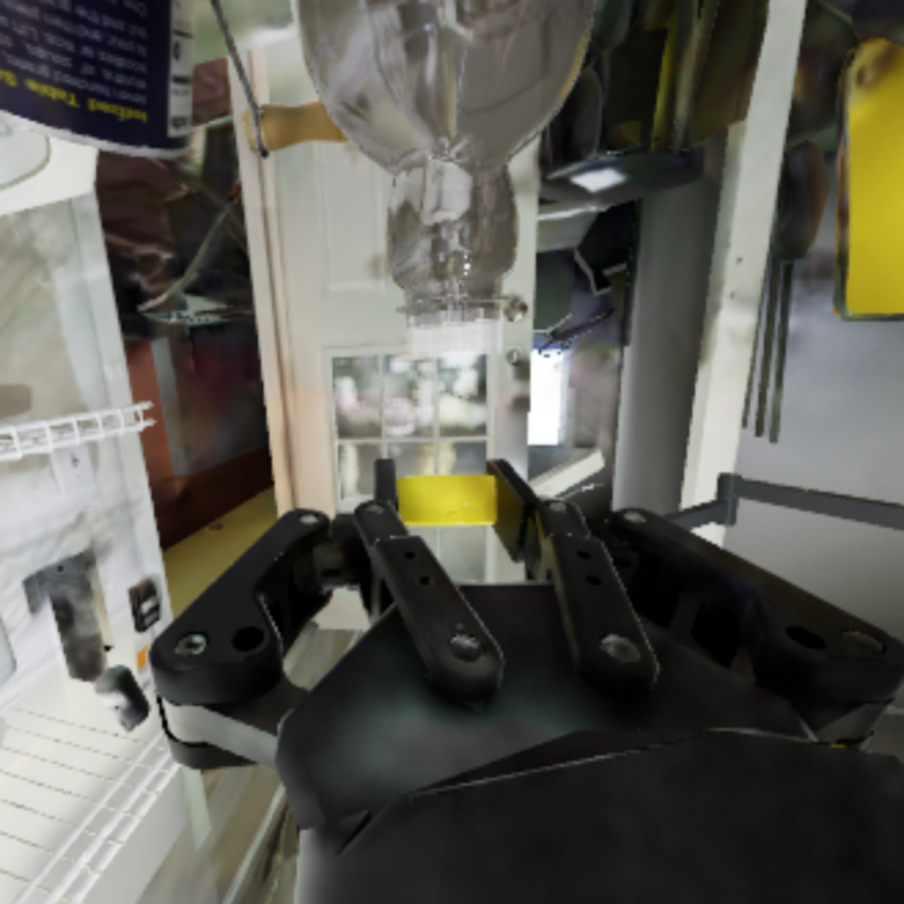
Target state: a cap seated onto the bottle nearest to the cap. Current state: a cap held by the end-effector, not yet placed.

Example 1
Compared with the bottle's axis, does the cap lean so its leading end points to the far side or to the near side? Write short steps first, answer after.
If it were straight, the cap would be seen about 105° from end-on
It's seen about 87° from end-on
Its back end leans 105 - 87 = 18° to the near side, so its leading end points to the far side
Answer: far side
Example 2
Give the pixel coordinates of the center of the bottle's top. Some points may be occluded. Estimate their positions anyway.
(453, 357)
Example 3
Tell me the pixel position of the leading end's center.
(444, 477)
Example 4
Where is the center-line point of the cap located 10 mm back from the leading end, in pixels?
(445, 505)
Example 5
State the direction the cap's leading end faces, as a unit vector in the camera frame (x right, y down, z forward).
[-0.02, -1.00, 0.07]
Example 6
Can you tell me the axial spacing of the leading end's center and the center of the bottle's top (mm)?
41.2
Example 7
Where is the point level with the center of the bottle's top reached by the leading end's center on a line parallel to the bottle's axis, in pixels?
(443, 357)
